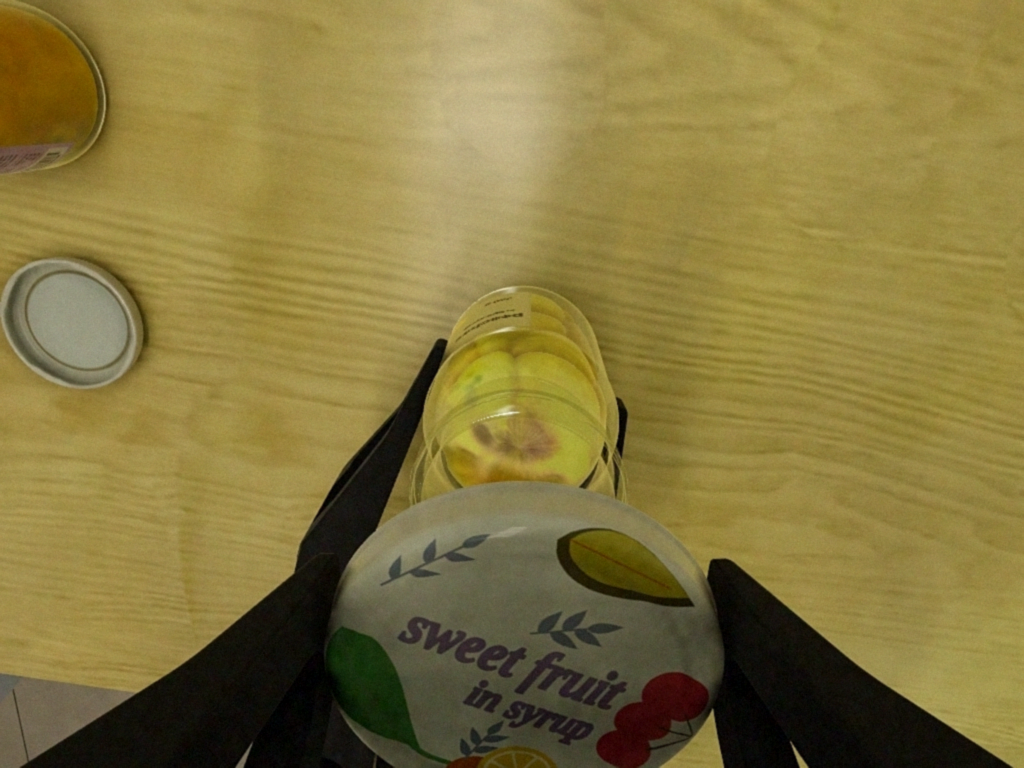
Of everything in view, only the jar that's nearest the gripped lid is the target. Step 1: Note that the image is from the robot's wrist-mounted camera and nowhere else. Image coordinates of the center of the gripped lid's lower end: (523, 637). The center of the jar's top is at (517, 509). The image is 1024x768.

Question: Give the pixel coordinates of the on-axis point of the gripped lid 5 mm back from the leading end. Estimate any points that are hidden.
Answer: (522, 663)

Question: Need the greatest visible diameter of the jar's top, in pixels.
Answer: 218 px

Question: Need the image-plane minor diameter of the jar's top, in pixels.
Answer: 188 px

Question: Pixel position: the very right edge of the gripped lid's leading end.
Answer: (715, 642)

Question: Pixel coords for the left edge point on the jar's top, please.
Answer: (409, 507)

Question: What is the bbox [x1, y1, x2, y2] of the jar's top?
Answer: [409, 409, 627, 599]

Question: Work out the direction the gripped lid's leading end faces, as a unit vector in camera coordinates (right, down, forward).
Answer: [0.02, -0.45, 0.89]

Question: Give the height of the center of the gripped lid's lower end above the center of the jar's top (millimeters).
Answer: 63.2 mm

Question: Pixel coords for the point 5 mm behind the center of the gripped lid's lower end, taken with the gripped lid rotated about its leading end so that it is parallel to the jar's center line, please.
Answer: (522, 660)

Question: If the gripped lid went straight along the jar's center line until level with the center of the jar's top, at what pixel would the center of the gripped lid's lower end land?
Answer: (525, 454)

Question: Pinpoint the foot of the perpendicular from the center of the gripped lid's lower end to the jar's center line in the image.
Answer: (512, 712)

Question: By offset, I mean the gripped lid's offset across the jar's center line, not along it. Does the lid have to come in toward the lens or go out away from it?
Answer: out

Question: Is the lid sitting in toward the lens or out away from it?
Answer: in

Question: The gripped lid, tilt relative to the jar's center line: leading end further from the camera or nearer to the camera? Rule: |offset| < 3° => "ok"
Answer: nearer

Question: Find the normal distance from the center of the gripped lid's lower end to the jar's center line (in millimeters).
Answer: 15.4 mm

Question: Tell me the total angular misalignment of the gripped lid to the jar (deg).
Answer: 5°
